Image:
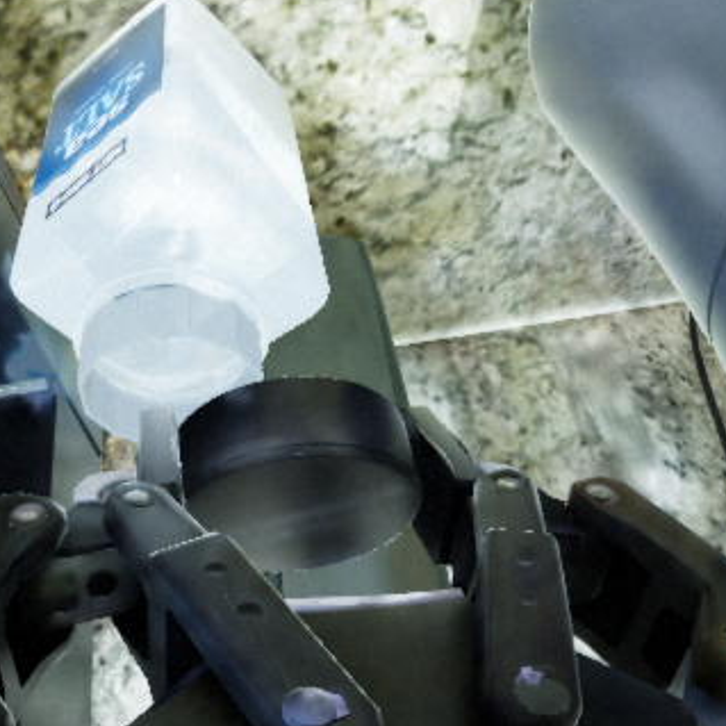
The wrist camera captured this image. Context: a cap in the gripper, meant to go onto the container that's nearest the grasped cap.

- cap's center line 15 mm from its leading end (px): (295, 507)

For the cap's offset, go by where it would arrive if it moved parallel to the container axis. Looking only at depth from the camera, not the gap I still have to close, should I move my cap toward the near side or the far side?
Toward the far side.

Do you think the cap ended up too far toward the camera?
Yes

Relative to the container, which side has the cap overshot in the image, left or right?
Right

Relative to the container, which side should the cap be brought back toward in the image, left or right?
Left
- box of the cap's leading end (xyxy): [169, 374, 404, 507]
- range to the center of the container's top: 18.8 cm
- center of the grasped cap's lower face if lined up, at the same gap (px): (171, 479)
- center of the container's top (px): (171, 395)
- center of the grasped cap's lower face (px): (289, 449)
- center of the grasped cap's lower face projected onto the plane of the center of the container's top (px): (278, 364)
